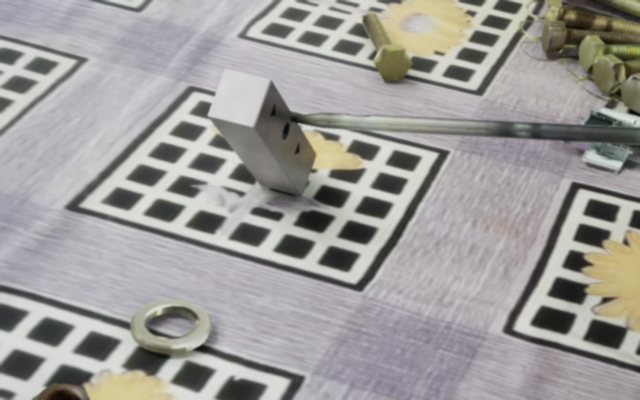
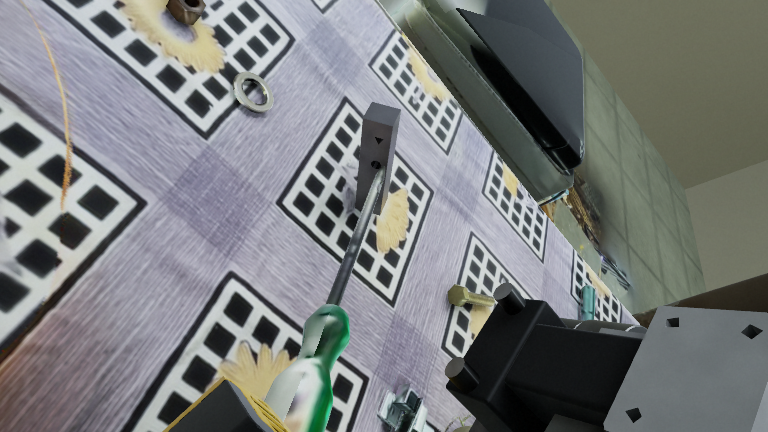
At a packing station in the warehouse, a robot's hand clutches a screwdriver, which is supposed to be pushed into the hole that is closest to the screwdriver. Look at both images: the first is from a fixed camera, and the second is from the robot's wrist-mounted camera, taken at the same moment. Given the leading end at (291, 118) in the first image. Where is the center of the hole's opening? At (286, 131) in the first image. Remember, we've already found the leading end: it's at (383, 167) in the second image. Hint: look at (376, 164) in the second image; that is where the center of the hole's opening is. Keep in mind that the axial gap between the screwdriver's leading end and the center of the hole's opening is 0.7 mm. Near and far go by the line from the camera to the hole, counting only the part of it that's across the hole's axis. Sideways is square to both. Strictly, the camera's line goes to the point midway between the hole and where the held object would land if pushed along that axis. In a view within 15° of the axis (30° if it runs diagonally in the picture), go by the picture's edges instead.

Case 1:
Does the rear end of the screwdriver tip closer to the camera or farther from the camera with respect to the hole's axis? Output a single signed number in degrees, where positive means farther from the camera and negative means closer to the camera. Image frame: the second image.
-15
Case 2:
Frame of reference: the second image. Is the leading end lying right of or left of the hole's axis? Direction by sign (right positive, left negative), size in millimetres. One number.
5.3
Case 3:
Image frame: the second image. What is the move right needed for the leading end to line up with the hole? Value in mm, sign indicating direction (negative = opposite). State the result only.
-5.3
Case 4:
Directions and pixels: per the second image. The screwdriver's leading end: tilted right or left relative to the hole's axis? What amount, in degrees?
Left, 1°
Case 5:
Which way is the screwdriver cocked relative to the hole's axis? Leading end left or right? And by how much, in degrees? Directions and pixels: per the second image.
Left, 1°
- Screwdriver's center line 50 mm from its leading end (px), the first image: (402, 125)
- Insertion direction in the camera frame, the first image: [-0.93, -0.24, 0.29]
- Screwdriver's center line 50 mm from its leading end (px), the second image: (369, 203)
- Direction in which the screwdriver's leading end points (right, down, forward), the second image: [0.17, -0.51, 0.84]
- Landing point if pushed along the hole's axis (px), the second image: (383, 166)
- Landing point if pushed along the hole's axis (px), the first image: (290, 118)
